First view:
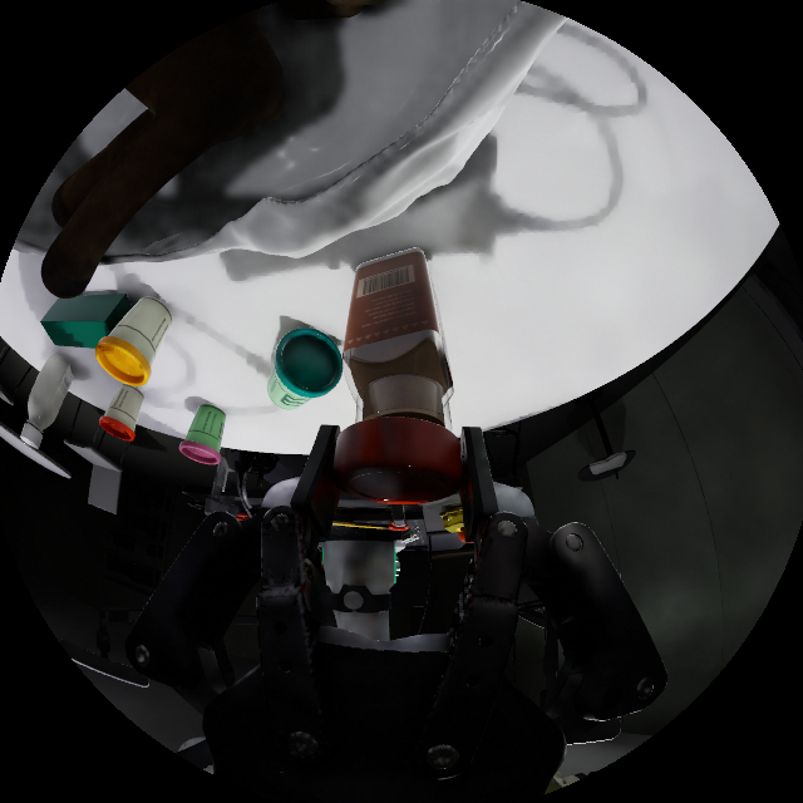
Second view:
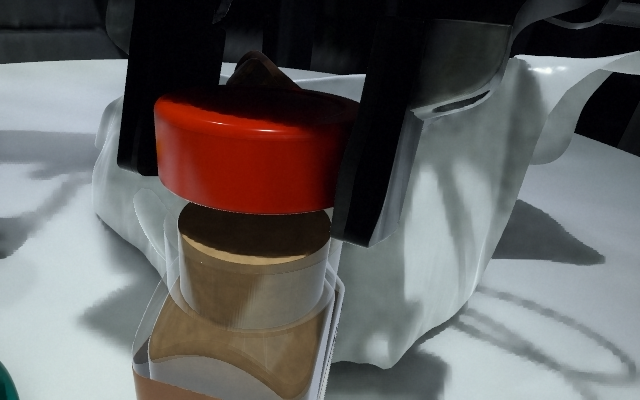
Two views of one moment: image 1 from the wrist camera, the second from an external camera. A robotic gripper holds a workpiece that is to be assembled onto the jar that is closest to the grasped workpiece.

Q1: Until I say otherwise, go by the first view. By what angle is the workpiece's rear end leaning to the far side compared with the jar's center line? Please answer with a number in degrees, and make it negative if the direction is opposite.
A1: -2.0
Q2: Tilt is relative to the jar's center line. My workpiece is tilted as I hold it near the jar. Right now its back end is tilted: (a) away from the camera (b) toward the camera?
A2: b
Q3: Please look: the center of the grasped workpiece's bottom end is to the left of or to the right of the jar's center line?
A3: Left
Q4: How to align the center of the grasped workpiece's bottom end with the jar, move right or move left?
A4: Right
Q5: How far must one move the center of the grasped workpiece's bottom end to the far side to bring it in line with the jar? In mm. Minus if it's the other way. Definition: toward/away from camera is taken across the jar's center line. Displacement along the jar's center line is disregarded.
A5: 5.6
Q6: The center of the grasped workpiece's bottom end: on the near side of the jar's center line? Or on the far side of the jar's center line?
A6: Near side
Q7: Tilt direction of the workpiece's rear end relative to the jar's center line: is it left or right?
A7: Left
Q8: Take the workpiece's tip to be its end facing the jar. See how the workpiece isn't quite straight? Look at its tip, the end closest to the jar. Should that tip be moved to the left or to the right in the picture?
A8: Left
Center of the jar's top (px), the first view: (403, 433)
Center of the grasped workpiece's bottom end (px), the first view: (398, 448)
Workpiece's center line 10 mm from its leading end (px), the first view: (396, 474)
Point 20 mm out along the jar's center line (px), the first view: (405, 482)
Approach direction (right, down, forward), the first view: [-0.03, -0.83, 0.55]
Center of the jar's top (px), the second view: (257, 218)
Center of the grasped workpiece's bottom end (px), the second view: (266, 170)
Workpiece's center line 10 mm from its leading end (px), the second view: (267, 126)
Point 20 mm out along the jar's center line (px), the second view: (262, 130)
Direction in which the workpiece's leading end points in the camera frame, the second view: [-0.08, 0.91, 0.41]
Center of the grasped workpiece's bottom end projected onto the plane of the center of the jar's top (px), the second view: (264, 205)
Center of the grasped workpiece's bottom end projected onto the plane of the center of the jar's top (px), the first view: (397, 427)
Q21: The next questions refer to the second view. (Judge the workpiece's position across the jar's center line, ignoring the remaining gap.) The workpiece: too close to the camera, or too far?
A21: Too far
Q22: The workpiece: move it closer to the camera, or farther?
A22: Closer
